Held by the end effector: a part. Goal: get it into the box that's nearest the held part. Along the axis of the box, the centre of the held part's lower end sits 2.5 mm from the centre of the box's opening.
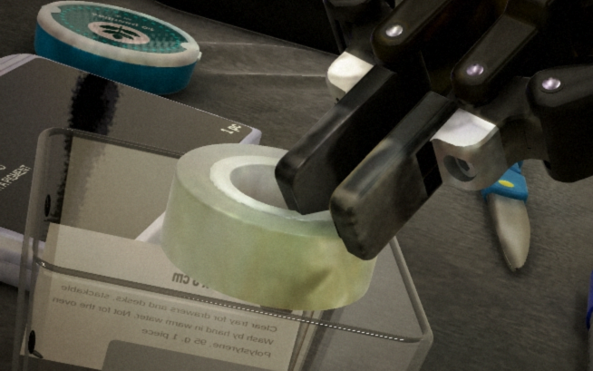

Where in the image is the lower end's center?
(265, 259)
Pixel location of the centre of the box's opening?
(225, 224)
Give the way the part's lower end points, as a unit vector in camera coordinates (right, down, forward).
[-0.24, 0.91, 0.34]
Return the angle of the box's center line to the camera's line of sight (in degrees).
69.2 deg
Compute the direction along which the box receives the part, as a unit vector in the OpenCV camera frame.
[-0.27, 0.92, 0.30]
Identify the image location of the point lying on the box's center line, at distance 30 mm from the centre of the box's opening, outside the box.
(254, 117)
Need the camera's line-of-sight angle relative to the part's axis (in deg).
65.8 deg
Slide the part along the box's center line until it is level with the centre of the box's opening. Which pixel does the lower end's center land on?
(262, 268)
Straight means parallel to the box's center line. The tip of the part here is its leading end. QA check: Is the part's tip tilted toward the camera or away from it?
The tip is tilted 2.6° away from the camera.
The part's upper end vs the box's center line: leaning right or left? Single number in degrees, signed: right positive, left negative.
-1.5
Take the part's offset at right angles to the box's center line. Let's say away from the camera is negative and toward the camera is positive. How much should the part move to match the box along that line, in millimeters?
-22.4 mm
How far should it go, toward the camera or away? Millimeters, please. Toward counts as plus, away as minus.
-22.4 mm
